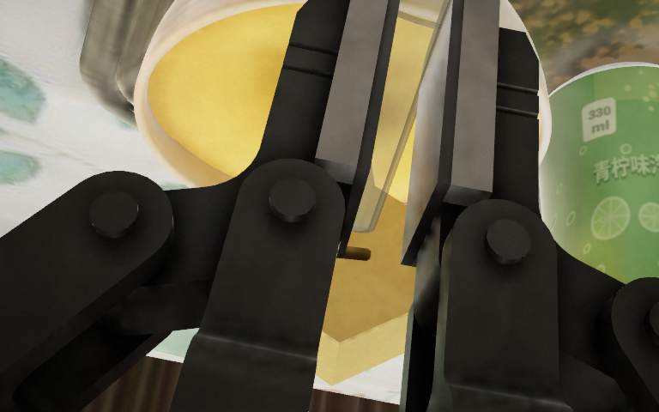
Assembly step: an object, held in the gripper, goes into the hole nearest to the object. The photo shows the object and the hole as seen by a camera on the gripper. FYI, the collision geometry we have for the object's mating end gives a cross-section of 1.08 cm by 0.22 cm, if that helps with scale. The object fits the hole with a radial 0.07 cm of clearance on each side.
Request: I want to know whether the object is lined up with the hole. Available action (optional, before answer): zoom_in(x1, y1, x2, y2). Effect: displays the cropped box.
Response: zoom_in(310, 210, 410, 310)
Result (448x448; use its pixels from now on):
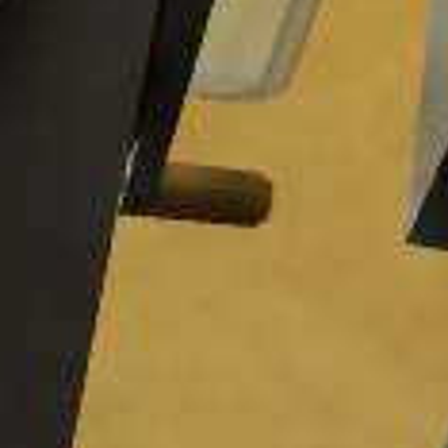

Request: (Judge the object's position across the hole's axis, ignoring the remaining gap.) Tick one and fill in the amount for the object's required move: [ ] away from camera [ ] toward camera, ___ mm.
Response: Away from camera, 2 mm

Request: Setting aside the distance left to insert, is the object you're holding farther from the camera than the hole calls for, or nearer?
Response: Nearer

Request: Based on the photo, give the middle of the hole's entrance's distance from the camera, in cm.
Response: 19.3 cm

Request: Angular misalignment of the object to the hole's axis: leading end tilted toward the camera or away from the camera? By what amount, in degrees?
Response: 1.2° away

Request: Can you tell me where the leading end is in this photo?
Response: [177, 84]

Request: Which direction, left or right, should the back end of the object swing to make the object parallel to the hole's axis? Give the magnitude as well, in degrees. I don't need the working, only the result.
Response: 4.1° left

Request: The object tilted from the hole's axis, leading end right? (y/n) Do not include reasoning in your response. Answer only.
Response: no

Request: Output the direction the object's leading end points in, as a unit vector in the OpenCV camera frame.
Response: [-0.12, 0.46, 0.88]

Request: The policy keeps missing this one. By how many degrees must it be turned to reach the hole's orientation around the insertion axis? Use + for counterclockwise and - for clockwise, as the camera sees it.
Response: 12.5°

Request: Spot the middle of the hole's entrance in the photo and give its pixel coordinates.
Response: [164, 189]

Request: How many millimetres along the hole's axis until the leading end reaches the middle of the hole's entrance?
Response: 16 mm

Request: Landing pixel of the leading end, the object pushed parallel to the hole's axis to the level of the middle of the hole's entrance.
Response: [157, 215]
